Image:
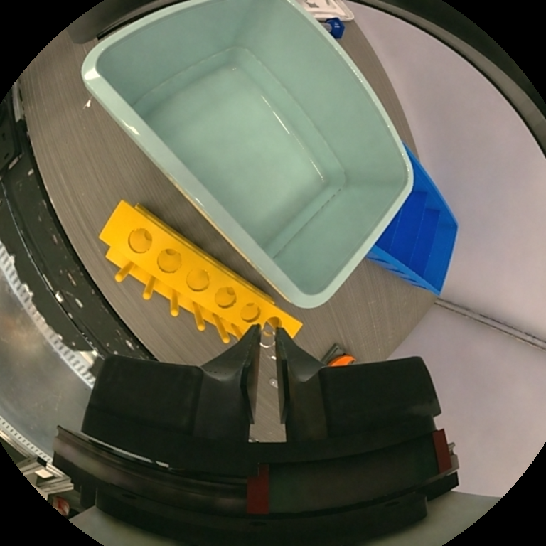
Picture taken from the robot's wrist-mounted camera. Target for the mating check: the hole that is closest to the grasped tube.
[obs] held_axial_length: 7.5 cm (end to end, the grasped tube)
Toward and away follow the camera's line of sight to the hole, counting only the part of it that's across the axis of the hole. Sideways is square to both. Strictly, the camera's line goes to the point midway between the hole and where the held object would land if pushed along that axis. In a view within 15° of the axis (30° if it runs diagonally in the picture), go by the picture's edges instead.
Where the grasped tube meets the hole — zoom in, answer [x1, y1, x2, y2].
[220, 290, 320, 390]
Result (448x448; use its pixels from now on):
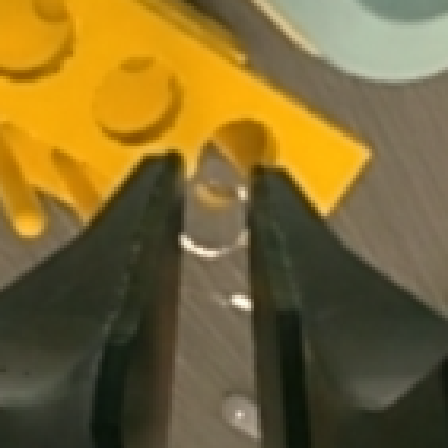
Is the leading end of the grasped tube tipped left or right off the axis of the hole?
Right
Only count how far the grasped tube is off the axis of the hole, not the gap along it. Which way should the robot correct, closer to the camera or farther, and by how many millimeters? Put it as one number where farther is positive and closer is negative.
+12.8 mm
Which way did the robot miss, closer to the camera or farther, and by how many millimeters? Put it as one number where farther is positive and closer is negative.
-12.8 mm
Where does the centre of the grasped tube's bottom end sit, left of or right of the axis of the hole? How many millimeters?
7.9 mm left
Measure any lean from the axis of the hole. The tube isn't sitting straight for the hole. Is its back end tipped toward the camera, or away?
Toward
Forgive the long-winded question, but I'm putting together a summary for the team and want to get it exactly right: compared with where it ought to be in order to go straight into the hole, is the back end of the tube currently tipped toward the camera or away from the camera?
Toward
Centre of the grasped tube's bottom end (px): (216, 184)
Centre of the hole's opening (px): (238, 159)
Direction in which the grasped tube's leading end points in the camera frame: [-0.02, 0.20, 0.98]
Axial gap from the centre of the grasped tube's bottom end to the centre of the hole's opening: 18.6 mm
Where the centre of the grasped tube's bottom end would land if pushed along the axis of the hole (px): (185, 148)
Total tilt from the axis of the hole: 34.7 deg
